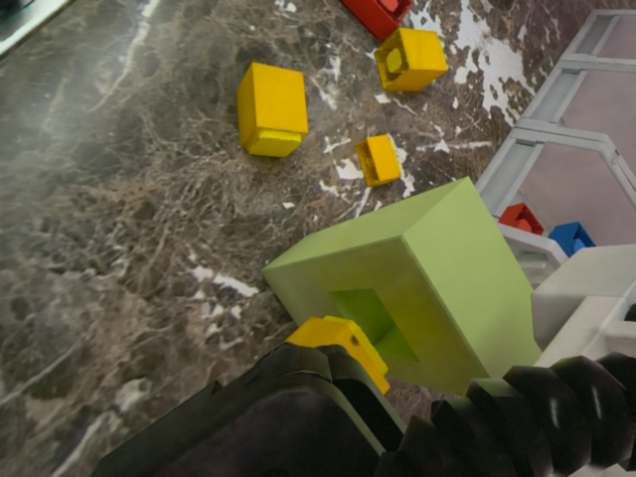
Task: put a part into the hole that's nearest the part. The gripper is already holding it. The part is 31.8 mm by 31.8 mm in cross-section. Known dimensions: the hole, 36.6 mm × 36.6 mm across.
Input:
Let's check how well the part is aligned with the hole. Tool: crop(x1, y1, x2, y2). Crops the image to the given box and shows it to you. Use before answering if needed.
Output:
crop(290, 250, 460, 420)
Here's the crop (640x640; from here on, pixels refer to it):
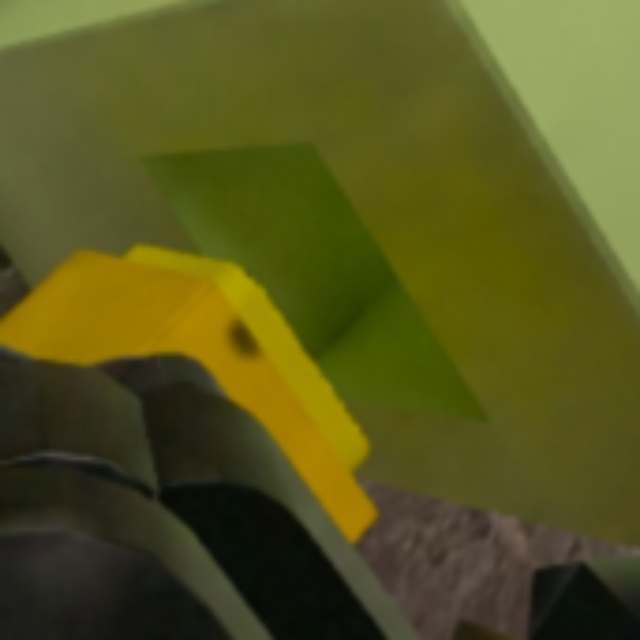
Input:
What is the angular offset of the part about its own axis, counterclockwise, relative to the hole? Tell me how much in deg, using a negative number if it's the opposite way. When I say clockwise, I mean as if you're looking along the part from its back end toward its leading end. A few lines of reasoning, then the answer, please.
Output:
Across its leading end, its midline runs from (183, 251) to (311, 432)
Matched to the hole, that would run from (181, 250) to (313, 433)
So it's rolled about 2° clockwise
Answer: -2
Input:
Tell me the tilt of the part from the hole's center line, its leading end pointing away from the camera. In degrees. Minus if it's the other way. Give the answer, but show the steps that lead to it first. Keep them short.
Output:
If it were straight, the part would be seen about 67° from end-on
It's seen about 72° from end-on
Its back end leans 72 - 67 = 5° away from the camera, so its leading end points toward the camera
Answer: -5
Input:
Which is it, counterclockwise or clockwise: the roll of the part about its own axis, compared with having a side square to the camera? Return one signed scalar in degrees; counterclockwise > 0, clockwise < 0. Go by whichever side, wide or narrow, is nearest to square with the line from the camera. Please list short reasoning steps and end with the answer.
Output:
Across its leading end, its midline runs from (183, 251) to (311, 432)
Square to the camera, that would run from (164, 256) to (335, 434)
So it's rolled about 28° clockwise
Answer: -28
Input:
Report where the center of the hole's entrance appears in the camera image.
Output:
(300, 279)
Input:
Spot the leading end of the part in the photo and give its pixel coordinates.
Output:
(248, 343)
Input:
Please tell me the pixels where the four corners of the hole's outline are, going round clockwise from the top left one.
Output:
(137, 155), (311, 142), (492, 423), (291, 388)
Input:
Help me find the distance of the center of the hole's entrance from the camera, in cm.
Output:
17.4 cm
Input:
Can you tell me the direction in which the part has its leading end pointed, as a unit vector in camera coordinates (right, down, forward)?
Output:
[0.71, -0.58, 0.40]
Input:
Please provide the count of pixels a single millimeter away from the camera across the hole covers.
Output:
3.8
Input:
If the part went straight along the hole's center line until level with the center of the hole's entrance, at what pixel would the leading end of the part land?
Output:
(304, 286)
